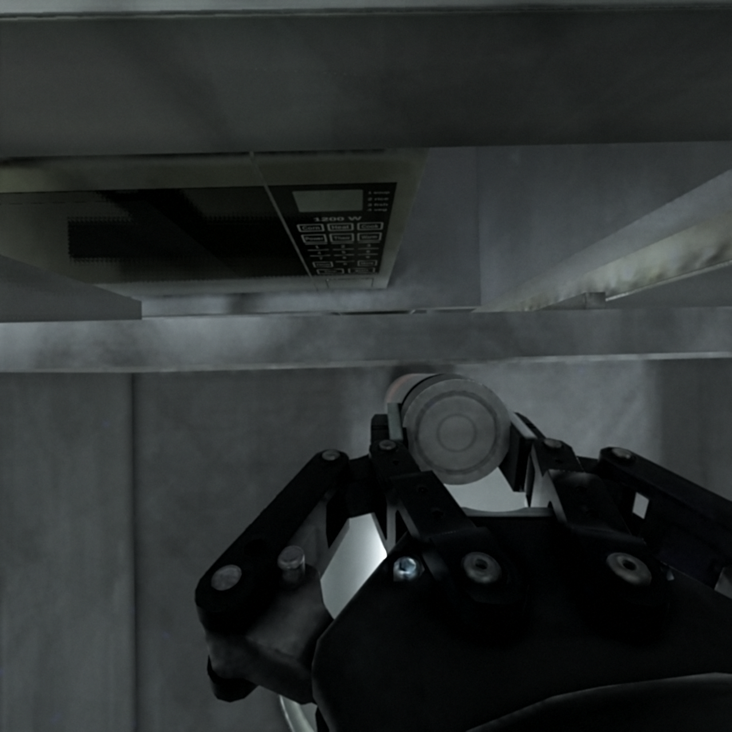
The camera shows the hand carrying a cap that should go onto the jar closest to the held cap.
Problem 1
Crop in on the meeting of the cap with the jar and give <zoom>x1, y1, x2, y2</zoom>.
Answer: <zoom>350, 340, 550, 540</zoom>
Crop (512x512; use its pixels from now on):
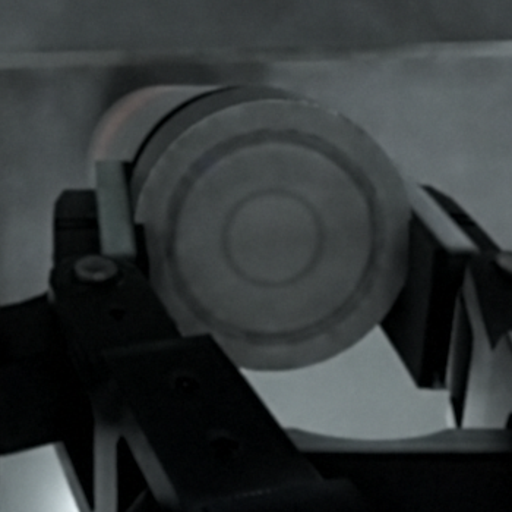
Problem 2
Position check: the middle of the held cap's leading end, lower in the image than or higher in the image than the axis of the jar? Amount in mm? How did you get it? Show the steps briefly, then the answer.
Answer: Leading end at (254, 213), jar at (243, 207)
Gap along the axis ≈ 8.5 mm
Pushed straight on, it lands at (242, 206)
Its miss has a component of 0.8 px toward the top of the picture
Scale that way ≈ 6.0 px/mm
Offset = 0.8 / 6.0 = 0.1 mm
Answer: higher, 0.1 mm
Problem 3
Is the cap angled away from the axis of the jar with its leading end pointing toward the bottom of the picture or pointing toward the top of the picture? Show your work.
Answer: Leading end at (254, 213)
10 mm back along its center line: (268, 232)
If it were straight, that would be at (271, 222)
The difference has a component of 10.0 px toward the bottom of the picture
At about 6.8 px/mm, that's 10.0 / 6.8 = 1.5 mm
Its tail end leans asin(1.5 / 10) = 9° that way, so its leading end points toward the top of the picture
Answer: up
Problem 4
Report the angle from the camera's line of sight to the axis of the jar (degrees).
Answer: 15°
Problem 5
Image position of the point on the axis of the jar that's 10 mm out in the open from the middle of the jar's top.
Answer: (258, 215)
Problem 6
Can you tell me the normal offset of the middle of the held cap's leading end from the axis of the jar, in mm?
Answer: 0.2 mm
